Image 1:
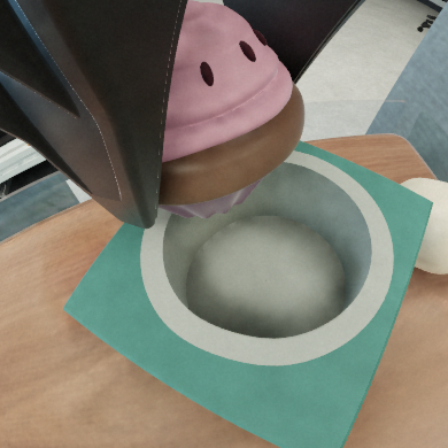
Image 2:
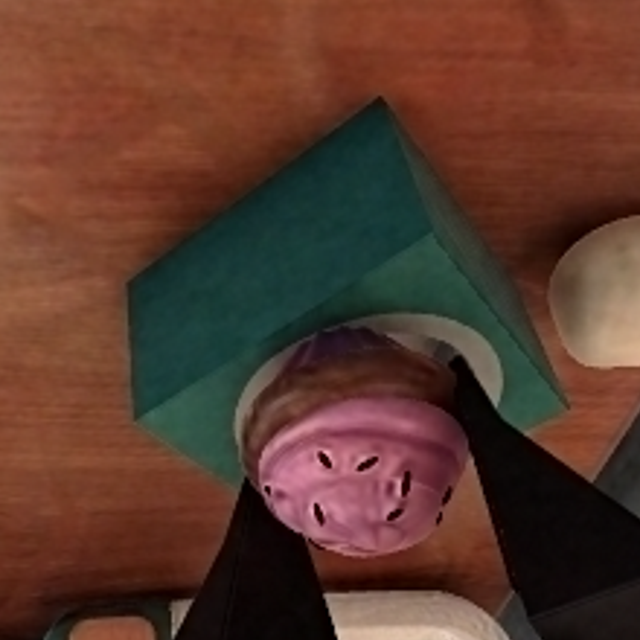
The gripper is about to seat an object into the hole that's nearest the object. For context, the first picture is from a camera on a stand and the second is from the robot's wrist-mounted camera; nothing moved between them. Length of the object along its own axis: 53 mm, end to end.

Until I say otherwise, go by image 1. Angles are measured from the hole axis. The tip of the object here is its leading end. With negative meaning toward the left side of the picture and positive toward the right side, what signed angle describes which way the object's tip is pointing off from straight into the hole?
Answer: +3°
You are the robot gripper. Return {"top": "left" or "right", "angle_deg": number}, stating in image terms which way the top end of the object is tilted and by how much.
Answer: {"top": "left", "angle_deg": 3}
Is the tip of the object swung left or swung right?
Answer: It's swung right.
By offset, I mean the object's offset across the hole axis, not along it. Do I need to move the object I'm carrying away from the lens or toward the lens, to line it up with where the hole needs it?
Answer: I need to move it toward the lens.
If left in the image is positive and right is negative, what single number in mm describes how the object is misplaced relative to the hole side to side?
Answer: +15.0 mm
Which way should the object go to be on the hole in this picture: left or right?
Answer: right
